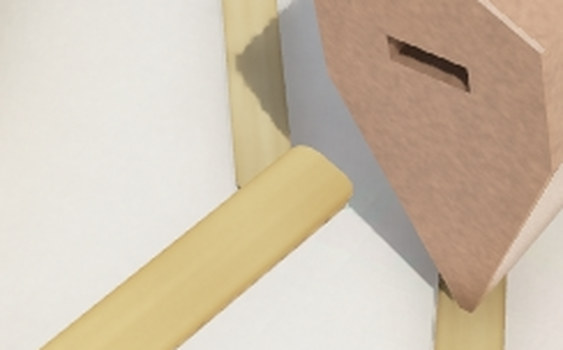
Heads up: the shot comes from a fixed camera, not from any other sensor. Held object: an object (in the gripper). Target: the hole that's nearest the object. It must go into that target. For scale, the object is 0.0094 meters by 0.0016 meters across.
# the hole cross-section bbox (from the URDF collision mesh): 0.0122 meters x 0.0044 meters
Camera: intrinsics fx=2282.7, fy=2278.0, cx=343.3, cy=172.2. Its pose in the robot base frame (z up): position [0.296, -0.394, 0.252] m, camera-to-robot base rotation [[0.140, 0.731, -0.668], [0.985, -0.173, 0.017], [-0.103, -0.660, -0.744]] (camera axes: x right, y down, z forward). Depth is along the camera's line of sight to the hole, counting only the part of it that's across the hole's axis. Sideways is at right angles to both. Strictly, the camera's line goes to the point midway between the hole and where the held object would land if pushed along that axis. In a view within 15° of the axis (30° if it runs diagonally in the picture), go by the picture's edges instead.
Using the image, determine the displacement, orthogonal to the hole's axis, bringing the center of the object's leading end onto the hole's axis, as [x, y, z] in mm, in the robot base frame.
[0.1, 0.1, 0.0]
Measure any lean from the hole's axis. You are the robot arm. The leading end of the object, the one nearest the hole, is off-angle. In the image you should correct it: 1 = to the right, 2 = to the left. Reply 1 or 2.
2
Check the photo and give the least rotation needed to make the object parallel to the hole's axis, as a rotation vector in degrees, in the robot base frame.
[7, 7, 1]
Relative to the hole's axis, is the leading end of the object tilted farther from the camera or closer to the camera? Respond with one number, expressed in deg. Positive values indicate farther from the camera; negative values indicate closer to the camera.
+8
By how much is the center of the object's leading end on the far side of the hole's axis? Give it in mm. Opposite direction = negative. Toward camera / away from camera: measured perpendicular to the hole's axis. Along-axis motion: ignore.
+0.1
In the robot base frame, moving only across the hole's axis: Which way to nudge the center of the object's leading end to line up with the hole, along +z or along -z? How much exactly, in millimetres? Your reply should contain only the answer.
0.0 mm
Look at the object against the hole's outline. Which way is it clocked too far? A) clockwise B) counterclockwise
A
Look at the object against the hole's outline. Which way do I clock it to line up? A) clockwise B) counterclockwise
B
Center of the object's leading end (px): (330, 167)
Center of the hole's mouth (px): (428, 63)
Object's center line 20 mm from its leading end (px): (221, 256)
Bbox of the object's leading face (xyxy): [301, 139, 359, 195]
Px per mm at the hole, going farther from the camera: 4.4
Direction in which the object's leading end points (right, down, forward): [0.61, -0.51, 0.61]
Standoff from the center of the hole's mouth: 20.0 mm
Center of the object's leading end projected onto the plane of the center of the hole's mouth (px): (427, 63)
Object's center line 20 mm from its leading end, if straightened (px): (226, 279)
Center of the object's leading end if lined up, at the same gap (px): (331, 168)
